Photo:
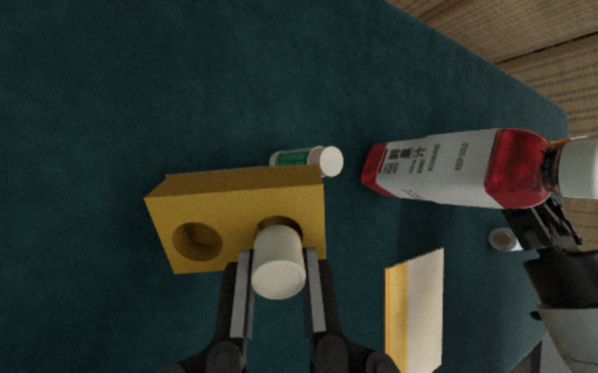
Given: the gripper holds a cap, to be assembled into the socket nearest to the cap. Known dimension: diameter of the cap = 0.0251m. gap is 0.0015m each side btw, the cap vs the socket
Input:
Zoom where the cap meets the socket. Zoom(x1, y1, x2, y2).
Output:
zoom(210, 200, 330, 320)
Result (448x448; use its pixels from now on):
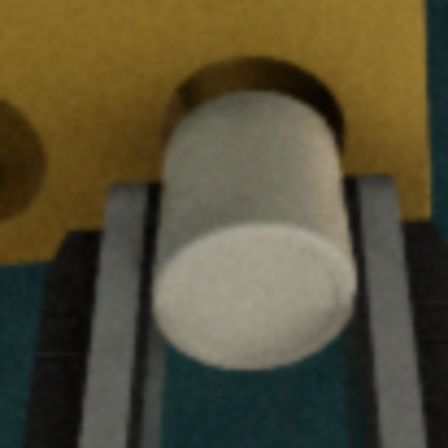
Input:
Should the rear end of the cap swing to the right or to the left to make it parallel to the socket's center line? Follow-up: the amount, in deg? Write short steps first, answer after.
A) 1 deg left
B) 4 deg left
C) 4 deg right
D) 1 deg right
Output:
Leading end at (251, 160)
20 mm back along its center line: (254, 265)
If it were straight, that would be at (243, 262)
The difference has a component of 11.1 px to the right
At about 7.9 px/mm, that's 11.1 / 7.9 = 1.4 mm
Its rear end leans asin(1.4 / 20) = 4° that way, so its leading end points to the left
Answer: B
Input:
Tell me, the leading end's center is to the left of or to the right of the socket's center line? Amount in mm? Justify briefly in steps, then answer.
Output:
Leading end at (251, 160), socket at (253, 134)
Gap along the axis ≈ 6.2 mm
Pushed straight in, it lands at (253, 133)
Its miss has a component of 0.3 px to the left
Scale that way ≈ 6.56 px/mm
Offset = 0.3 / 6.56 = 0.0 mm
Answer: 0.0 mm
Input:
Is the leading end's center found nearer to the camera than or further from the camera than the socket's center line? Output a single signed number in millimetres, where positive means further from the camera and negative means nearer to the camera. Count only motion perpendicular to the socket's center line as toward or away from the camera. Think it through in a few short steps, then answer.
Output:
Leading end at (251, 160), socket at (253, 134)
Gap along the axis ≈ 6.2 mm
Pushed straight in, it lands at (253, 133)
Its miss has a component of 0.8 px nearer to the camera
Scale that way ≈ 5.29 px/mm
Offset = 0.8 / 5.29 = 0.2 mm
Answer: -0.2
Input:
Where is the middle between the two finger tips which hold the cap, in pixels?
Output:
(254, 250)
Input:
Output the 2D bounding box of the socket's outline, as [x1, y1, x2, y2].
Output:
[160, 56, 346, 205]
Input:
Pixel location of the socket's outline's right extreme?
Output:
(345, 140)
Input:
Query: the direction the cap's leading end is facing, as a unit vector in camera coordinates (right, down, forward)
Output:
[-0.10, -0.46, 0.88]
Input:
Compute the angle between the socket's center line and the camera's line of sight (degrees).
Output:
38 deg
